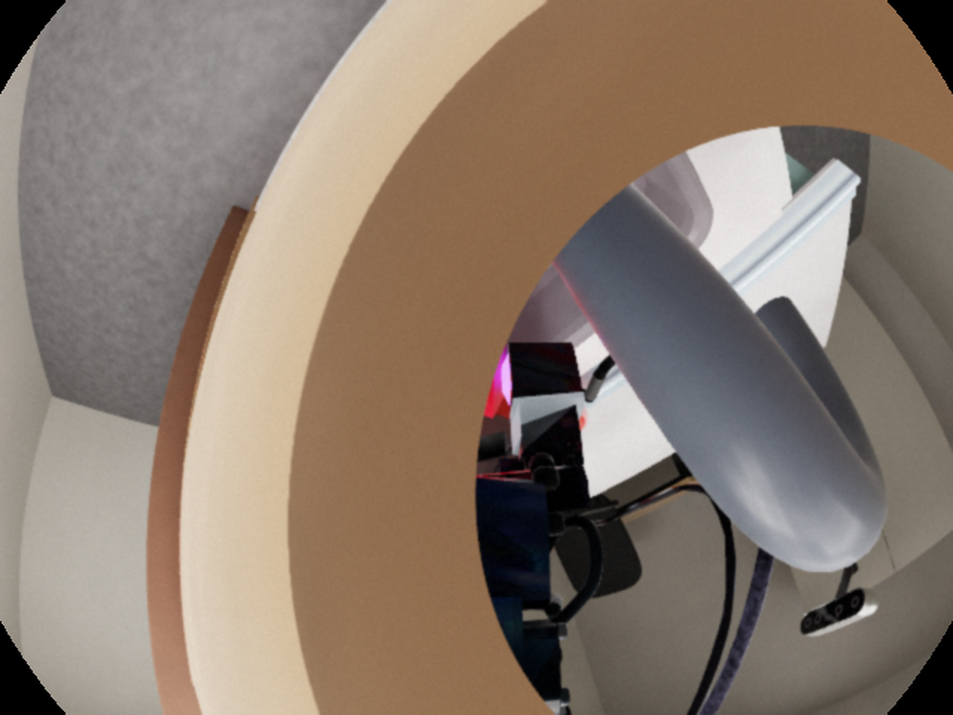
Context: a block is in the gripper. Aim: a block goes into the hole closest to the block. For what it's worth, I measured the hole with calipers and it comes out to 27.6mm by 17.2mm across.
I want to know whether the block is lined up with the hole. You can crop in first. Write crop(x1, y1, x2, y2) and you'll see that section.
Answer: crop(410, 350, 560, 500)
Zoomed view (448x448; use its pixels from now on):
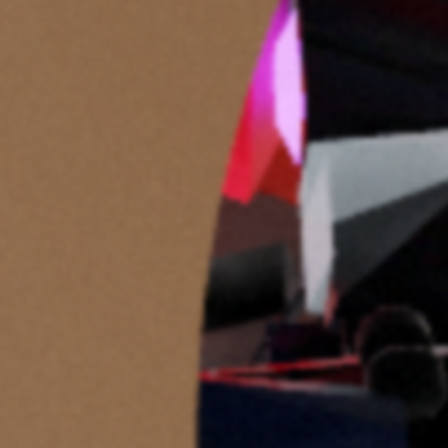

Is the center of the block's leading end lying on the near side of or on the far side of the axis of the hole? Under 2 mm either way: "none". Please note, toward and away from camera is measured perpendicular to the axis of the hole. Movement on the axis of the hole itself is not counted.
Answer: none

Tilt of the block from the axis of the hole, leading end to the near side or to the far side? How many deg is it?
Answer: 0 degrees

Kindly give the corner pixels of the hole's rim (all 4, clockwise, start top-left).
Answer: (168, 268), (286, 240), (306, 307), (185, 337)

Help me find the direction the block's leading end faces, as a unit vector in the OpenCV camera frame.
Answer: [0.03, 0.57, 0.82]

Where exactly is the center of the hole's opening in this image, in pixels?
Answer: (236, 288)

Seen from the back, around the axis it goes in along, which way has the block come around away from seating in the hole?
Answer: Clockwise

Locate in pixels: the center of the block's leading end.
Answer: (199, 145)

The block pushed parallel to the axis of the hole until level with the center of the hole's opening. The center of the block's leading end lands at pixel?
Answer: (215, 288)

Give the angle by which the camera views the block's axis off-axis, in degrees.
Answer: 29 degrees
